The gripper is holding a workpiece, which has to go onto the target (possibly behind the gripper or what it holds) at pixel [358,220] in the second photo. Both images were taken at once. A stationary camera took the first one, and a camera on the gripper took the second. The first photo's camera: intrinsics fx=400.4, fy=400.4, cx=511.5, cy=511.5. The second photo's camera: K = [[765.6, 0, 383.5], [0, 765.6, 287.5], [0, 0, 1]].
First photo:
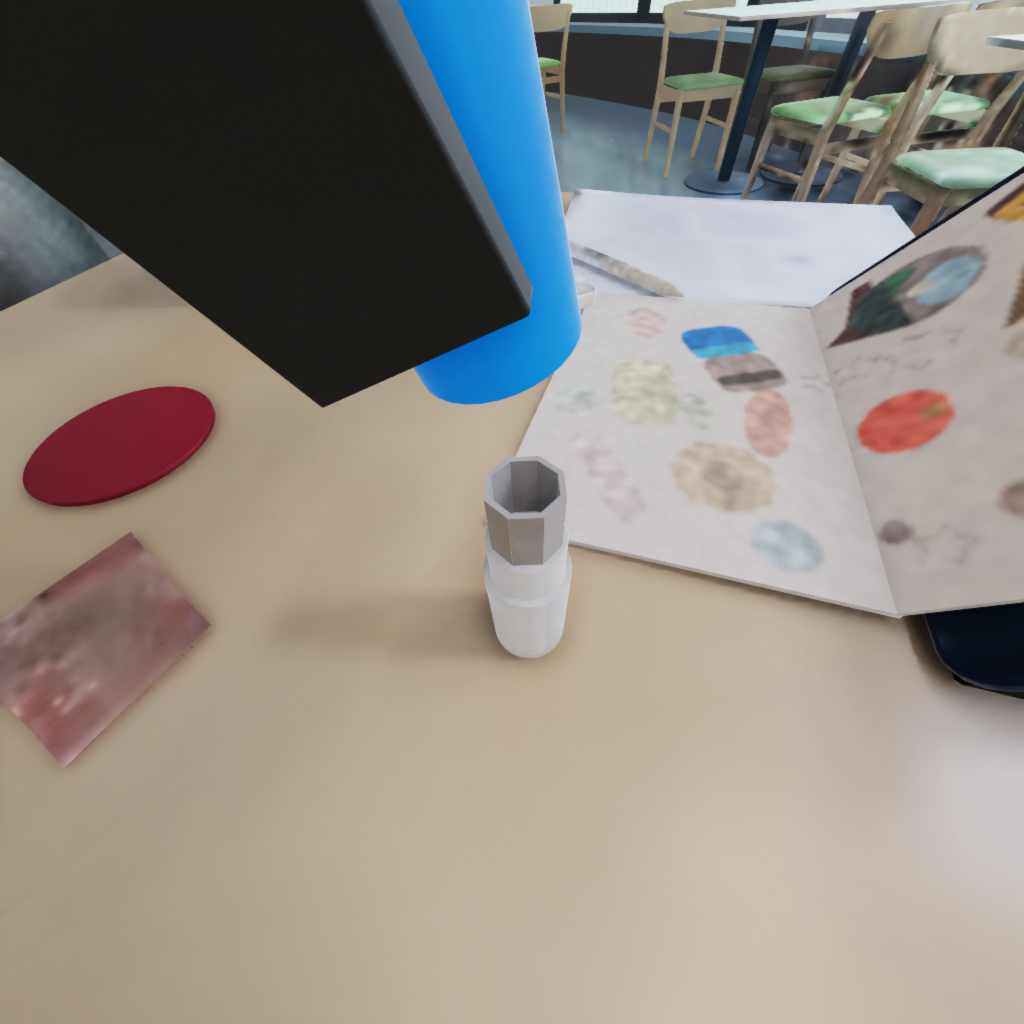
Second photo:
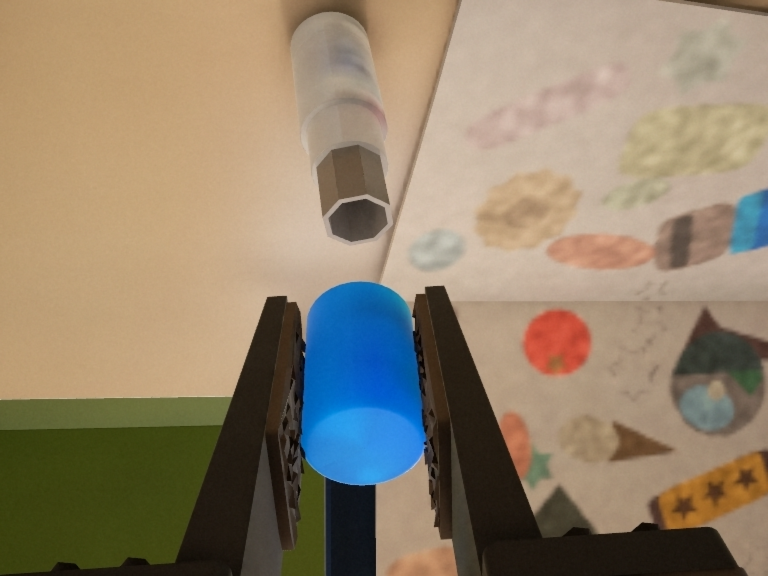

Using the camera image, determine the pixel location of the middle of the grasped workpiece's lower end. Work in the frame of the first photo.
[498, 345]
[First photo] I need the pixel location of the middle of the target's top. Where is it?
[524, 485]
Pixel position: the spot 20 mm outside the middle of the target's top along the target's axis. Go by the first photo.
[522, 412]
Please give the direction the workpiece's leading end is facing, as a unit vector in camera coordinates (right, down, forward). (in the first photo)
[0.29, 0.53, 0.80]
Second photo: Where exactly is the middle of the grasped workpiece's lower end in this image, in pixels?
[359, 322]
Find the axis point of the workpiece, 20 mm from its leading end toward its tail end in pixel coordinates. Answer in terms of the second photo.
[361, 384]
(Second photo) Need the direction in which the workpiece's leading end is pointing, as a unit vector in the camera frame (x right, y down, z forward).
[-0.05, -0.60, 0.80]
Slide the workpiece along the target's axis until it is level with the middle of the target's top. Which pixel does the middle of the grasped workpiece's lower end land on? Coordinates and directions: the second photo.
[343, 215]
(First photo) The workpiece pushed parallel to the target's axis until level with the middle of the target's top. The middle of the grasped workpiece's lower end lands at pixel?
[510, 498]
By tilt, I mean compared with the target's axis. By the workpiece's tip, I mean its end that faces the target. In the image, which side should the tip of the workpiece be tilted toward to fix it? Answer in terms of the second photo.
Left
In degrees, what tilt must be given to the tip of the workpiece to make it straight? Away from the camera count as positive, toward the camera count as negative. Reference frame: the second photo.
-14.2°
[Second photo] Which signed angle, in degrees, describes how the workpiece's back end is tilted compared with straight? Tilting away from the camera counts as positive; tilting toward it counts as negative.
-14.2°
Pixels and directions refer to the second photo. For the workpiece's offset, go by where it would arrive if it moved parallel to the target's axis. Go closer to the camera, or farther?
Farther.
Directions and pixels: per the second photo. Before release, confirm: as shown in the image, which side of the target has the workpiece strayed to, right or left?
Left
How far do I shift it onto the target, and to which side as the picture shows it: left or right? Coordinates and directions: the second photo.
3.6 mm to the right
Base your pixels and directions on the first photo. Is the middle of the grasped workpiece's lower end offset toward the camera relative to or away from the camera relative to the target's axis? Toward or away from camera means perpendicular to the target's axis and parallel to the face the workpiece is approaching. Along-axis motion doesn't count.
Toward
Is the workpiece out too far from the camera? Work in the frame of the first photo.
No
